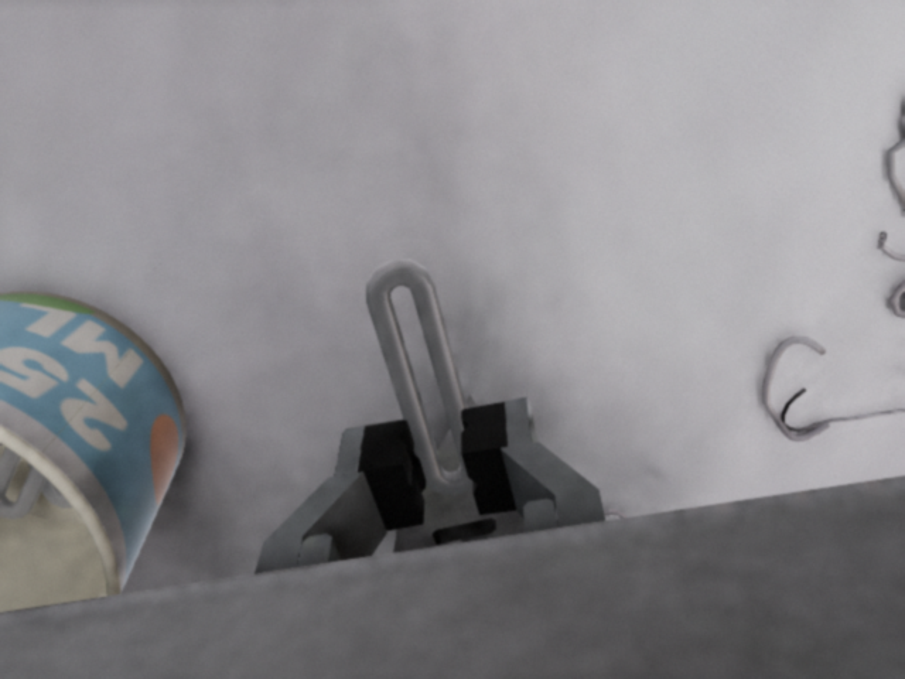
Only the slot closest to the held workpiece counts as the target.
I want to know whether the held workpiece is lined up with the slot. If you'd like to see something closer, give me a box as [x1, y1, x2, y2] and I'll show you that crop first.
[280, 280, 600, 600]
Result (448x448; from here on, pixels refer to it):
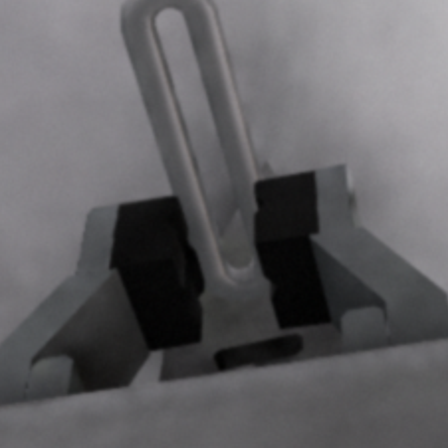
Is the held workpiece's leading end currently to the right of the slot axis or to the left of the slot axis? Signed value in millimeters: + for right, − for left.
+2
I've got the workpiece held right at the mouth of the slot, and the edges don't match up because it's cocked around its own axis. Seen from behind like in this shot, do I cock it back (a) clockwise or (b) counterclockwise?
a
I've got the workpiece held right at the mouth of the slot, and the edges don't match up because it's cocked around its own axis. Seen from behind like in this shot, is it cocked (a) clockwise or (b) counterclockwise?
b
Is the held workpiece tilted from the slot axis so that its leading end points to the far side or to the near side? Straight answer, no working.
Far side
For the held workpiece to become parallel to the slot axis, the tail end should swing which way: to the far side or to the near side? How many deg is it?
5 degrees to the far side
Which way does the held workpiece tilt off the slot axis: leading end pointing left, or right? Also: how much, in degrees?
3 degrees left
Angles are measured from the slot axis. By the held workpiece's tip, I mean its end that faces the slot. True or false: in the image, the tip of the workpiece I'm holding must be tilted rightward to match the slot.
True
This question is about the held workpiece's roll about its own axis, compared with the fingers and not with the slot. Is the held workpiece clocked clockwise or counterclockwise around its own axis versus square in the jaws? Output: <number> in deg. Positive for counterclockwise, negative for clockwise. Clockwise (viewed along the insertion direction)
+10
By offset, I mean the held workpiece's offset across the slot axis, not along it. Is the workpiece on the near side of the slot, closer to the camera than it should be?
No
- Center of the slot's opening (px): (257, 352)
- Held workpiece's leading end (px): (250, 295)
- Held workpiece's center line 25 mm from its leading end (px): (215, 175)
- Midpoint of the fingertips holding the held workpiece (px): (229, 212)
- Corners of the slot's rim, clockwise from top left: (213, 351), (302, 332), (302, 353), (211, 372)
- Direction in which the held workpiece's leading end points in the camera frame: [0.22, 0.84, 0.49]
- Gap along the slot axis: 8 mm
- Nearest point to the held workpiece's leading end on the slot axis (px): (243, 315)
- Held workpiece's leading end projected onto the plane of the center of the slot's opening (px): (263, 331)
